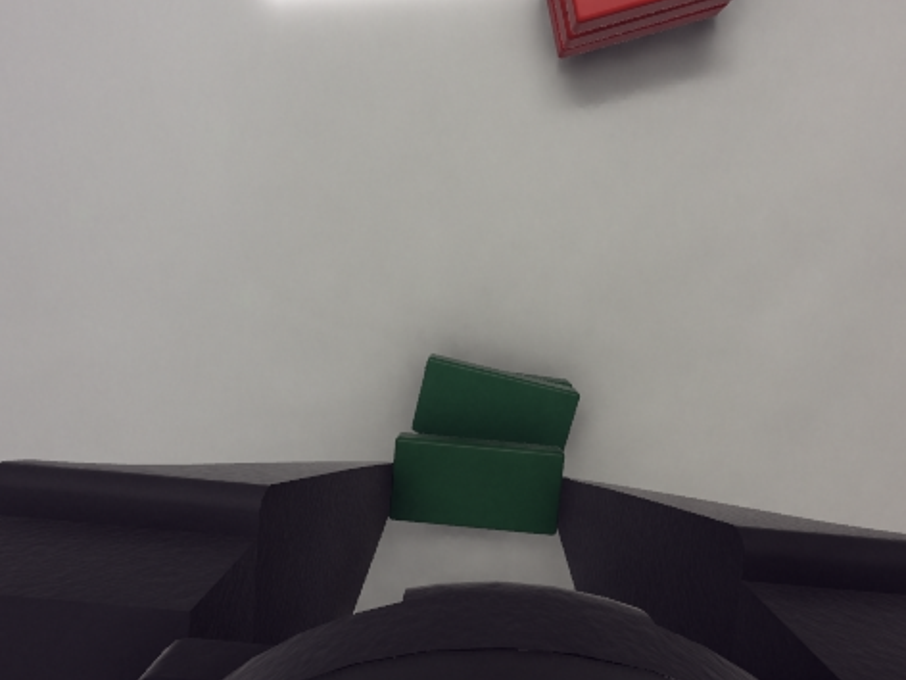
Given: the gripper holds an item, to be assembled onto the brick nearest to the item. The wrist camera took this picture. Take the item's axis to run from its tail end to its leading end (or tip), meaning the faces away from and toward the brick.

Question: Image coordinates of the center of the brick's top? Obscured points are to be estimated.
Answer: x=495, y=413

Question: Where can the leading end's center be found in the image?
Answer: x=475, y=478

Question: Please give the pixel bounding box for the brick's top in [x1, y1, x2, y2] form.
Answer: [409, 356, 582, 468]

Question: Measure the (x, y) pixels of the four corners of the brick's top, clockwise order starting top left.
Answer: x=427, y=356, x=582, y=393, x=560, y=468, x=409, y=432

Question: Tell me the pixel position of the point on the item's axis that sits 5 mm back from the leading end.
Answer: x=476, y=484

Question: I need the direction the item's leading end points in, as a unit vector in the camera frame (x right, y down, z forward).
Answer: [0.02, -0.07, 1.00]

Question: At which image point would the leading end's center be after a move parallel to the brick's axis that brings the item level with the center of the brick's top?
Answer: x=475, y=467

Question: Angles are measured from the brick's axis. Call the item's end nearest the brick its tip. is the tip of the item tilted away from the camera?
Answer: yes

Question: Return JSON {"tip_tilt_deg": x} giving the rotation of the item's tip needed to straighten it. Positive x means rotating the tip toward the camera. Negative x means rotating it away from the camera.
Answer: {"tip_tilt_deg": 6}

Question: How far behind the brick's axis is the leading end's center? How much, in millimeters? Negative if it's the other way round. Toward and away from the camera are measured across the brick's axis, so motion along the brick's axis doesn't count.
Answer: 15.0

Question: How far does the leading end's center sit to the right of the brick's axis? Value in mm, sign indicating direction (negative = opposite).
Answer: -6.5

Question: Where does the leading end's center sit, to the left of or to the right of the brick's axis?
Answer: left

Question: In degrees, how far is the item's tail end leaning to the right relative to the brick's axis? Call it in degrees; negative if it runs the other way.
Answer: 1

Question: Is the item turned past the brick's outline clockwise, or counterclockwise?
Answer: counterclockwise

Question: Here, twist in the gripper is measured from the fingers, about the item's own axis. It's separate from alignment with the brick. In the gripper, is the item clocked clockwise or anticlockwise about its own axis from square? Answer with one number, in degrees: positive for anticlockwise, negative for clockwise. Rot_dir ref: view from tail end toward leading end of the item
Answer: -1
